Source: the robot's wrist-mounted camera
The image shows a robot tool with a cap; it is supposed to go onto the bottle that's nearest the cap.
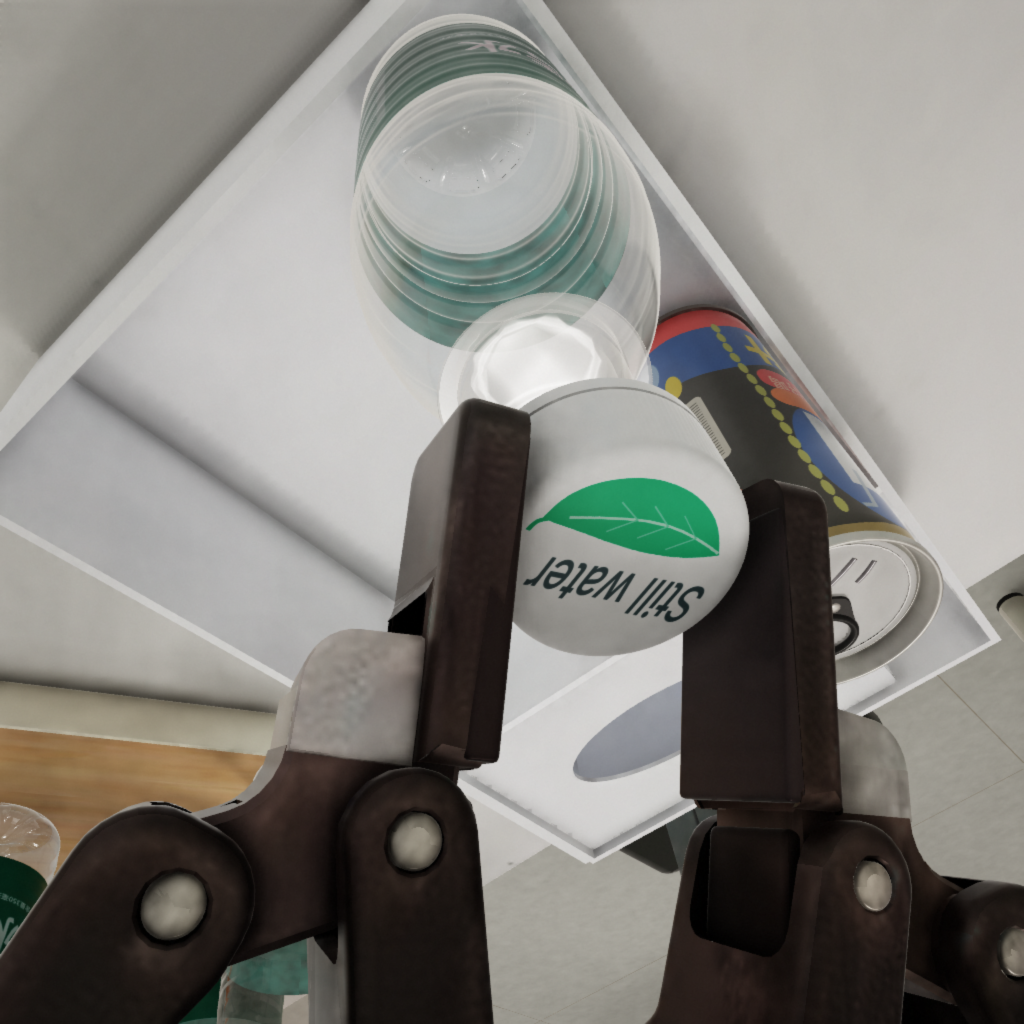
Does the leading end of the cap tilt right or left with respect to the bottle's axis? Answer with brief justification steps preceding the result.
Leading end at (592, 490)
10 mm back along its center line: (611, 532)
If it were straight, that would be at (608, 537)
The difference has a component of 4.4 px right
At about 8.16 px/mm, that's 4.4 / 8.16 = 0.5 mm
Its rear end leans asin(0.5 / 10) = 3° that way, so its leading end points left
Final answer: left
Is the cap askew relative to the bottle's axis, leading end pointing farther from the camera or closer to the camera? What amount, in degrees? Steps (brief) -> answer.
Leading end at (592, 490)
10 mm back along its center line: (611, 532)
If it were straight, that would be at (608, 537)
The difference has a component of 3.9 px closer to the camera
At about 6.09 px/mm, that's 3.9 / 6.09 = 0.6 mm
Its rear end leans asin(0.6 / 10) = 3° that way, so its leading end points farther from the camera
Final answer: 3° farther
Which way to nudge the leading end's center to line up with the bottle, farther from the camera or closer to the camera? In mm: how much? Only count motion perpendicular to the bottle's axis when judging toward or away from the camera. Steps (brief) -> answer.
Leading end at (592, 490), bottle at (565, 461)
Gap along the axis ≈ 2.6 mm
Pushed straight on, it lands at (589, 478)
Its miss has a component of 23.9 px farther from the camera
Scale that way ≈ 6.0 px/mm
Offset = 23.9 / 6.0 = 4.0 mm
Final answer: 4.0 mm closer
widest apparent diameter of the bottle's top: 194 px
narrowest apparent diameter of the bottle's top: 156 px
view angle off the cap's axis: 35°
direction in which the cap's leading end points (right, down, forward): [-0.15, -0.54, 0.83]
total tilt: 5°
